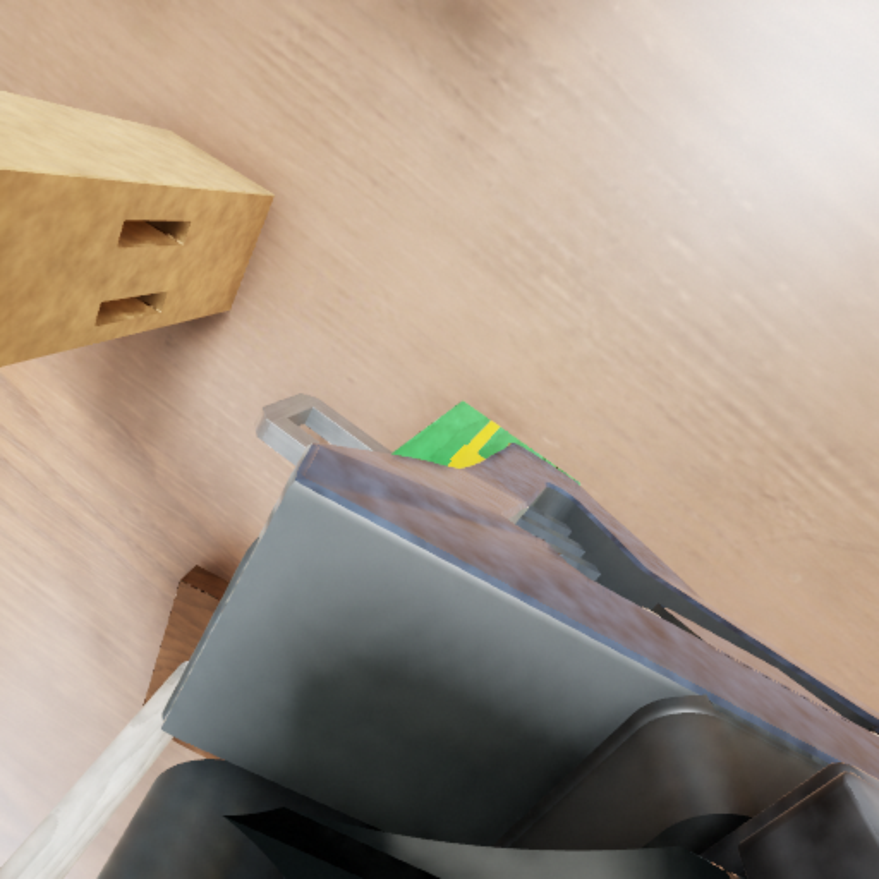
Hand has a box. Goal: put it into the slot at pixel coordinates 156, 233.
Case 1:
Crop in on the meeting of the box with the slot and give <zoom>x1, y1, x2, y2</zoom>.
<zoom>0, 90, 430, 520</zoom>
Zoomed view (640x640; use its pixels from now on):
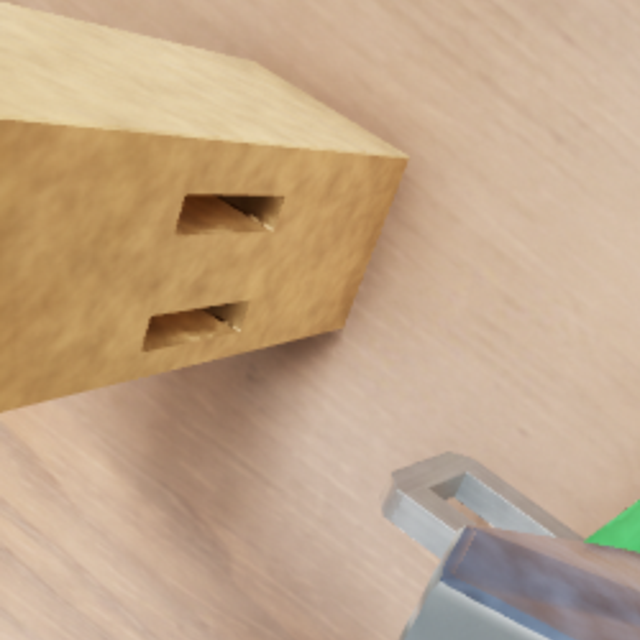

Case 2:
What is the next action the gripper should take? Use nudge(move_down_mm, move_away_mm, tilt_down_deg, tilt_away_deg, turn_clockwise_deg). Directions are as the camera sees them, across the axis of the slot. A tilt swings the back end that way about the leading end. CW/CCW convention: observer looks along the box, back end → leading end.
nudge(-17.7, -5.3, -4, 6, 0)

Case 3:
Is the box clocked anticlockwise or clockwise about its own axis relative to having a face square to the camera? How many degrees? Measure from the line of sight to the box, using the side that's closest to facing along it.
anticlockwise, 31 degrees
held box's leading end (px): (414, 473)
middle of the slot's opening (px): (233, 214)
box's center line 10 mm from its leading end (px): (469, 513)
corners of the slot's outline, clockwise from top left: (185, 194), (285, 195), (273, 231), (173, 236)
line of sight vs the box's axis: 69 degrees
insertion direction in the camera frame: [-0.85, -0.52, 0.00]
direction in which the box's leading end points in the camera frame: [-0.81, -0.58, 0.11]
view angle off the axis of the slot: 59 degrees

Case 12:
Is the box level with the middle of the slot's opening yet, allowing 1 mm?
no
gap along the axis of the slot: 38.5 mm
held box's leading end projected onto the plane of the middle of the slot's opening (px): (184, 332)
